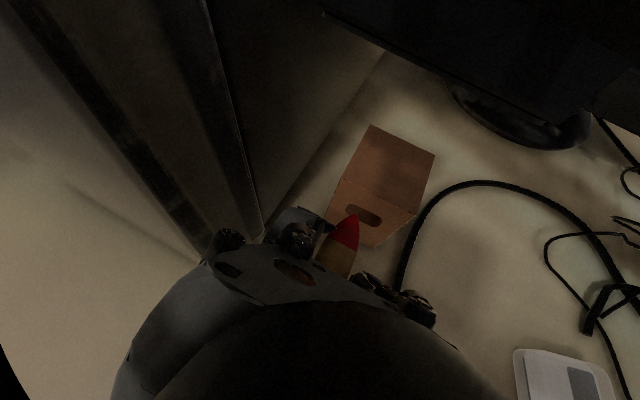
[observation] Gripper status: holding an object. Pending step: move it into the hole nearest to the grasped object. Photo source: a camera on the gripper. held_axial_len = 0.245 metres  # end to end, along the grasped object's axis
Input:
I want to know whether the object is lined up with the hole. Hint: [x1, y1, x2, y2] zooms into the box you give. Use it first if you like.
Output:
[300, 150, 440, 290]
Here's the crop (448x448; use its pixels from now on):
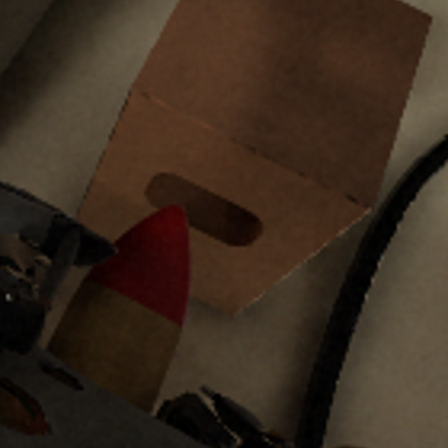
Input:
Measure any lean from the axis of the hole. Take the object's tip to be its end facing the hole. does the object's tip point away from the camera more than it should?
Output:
no
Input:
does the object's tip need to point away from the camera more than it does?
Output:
yes
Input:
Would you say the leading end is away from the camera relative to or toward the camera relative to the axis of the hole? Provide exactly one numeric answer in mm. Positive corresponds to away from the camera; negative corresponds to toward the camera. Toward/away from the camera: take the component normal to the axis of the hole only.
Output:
-18.6
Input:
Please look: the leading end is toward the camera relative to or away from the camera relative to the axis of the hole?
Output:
toward
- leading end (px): [176, 207]
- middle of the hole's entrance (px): [202, 211]
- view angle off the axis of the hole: 61°
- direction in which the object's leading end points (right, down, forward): [0.44, -0.81, 0.37]
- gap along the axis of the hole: 12.4 mm
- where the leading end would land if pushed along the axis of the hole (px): [196, 164]
